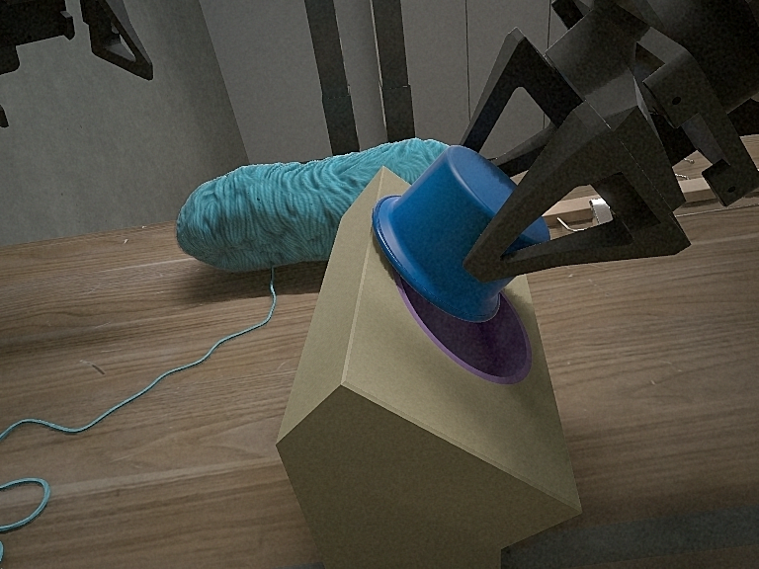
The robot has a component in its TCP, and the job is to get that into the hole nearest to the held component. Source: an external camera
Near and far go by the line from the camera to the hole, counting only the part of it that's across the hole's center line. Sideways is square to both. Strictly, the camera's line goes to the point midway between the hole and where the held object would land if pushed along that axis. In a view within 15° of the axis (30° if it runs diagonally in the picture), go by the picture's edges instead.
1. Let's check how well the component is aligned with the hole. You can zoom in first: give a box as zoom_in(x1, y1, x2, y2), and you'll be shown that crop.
zoom_in(330, 130, 700, 500)
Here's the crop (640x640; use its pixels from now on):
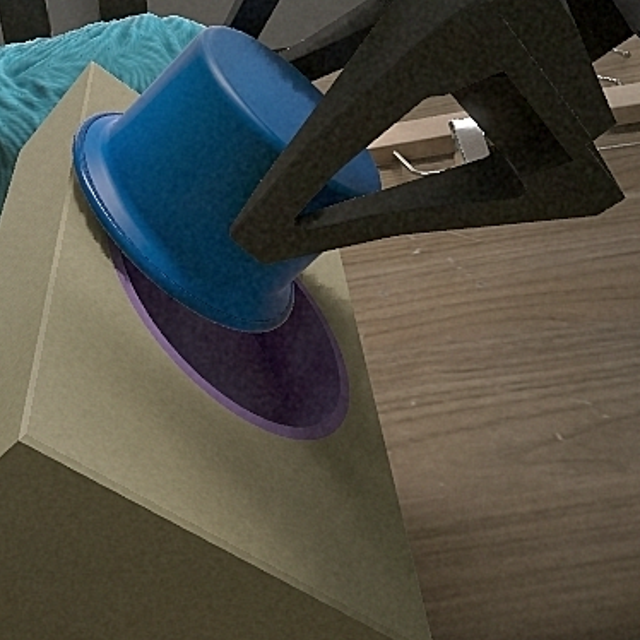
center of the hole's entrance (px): [233, 299]
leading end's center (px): [184, 219]
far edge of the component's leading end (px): [227, 187]
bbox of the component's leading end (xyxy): [70, 117, 288, 334]
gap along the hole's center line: 3.3 mm
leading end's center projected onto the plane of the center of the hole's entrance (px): [177, 226]

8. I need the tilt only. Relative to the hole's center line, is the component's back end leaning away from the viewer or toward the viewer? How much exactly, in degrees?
away, 0.6°

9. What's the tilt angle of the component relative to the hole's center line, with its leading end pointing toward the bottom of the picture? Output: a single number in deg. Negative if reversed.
0.1
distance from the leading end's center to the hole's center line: 27.2 mm
